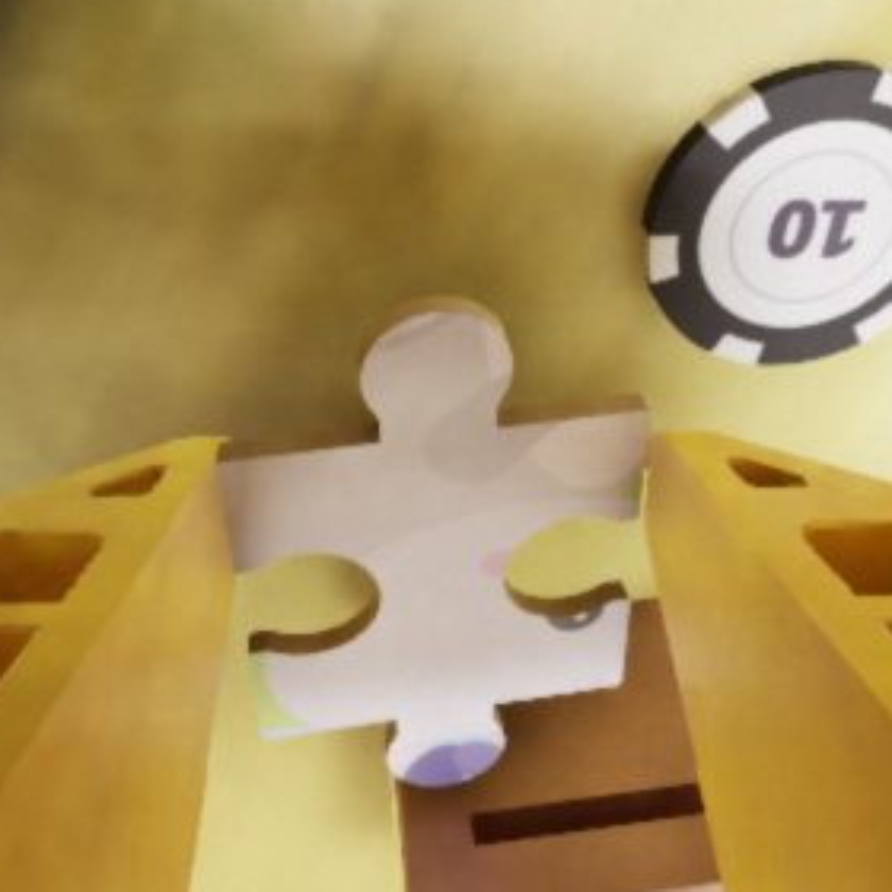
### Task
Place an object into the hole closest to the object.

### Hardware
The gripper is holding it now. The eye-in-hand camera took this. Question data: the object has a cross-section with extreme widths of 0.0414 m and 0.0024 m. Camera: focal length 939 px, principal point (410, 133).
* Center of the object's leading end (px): (445, 774)
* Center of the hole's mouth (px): (645, 805)
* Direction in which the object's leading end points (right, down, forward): [0.03, 0.89, 0.45]
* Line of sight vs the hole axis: 30°
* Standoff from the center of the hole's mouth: 2.8 mm
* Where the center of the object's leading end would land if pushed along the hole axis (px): (445, 788)

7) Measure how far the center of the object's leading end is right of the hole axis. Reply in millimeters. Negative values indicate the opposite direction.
-24.1

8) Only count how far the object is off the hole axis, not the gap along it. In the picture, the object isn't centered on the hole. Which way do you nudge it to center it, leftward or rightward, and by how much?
Rightward, 24.1 mm

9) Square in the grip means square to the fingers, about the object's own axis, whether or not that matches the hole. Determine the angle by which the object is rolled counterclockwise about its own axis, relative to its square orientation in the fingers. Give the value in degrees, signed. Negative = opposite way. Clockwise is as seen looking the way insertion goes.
7

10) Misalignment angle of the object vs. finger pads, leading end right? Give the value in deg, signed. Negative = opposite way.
1

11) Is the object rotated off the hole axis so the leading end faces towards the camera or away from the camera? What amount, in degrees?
Away, 1°
